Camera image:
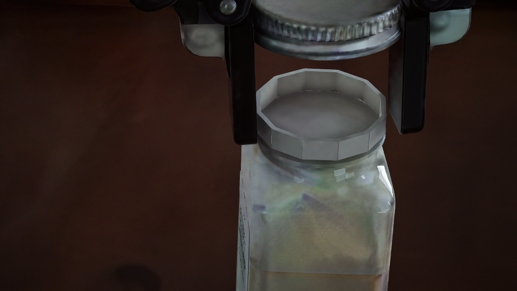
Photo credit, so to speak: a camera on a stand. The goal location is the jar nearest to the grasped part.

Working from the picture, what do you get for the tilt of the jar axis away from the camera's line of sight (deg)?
57°
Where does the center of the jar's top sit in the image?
[320, 103]
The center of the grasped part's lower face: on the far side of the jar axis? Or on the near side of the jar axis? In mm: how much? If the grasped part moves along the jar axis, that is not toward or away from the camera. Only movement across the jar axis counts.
near side, 0.2 mm
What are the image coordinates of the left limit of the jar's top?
[254, 100]
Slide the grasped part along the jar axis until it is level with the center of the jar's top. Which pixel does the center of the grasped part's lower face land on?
[319, 103]
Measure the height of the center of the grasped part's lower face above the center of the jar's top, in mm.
25.9 mm
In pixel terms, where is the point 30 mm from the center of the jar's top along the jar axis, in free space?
[325, 13]
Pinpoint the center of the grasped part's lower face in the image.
[324, 26]
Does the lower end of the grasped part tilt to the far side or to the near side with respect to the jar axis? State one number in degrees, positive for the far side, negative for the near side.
-5
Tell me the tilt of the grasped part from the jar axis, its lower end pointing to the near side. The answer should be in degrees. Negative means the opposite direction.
5
